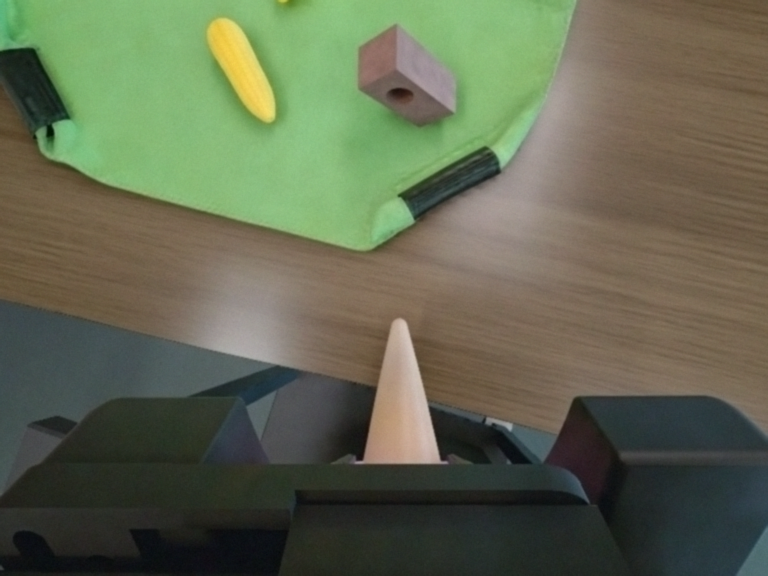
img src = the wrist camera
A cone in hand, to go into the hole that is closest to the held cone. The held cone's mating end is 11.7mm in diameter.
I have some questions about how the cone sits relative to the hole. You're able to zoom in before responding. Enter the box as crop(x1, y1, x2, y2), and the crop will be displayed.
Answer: crop(210, 20, 640, 450)
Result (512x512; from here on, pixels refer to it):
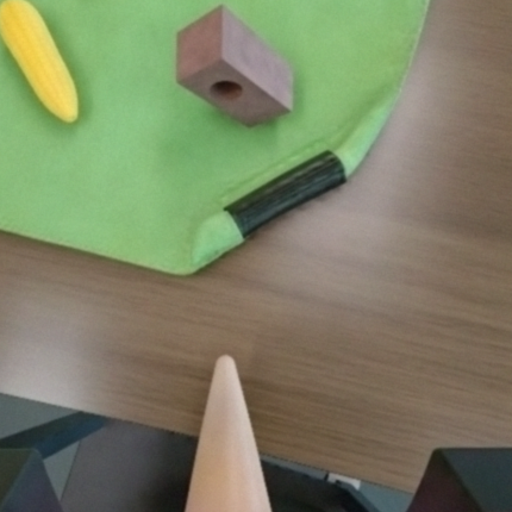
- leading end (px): [225, 355]
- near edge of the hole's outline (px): [225, 80]
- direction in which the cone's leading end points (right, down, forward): [0.00, -0.95, 0.31]
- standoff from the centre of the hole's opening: 0.0951 m
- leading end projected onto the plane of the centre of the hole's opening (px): [227, 90]

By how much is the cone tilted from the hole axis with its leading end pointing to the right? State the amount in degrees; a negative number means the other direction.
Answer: -1

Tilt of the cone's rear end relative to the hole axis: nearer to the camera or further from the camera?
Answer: nearer
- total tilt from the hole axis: 13 degrees
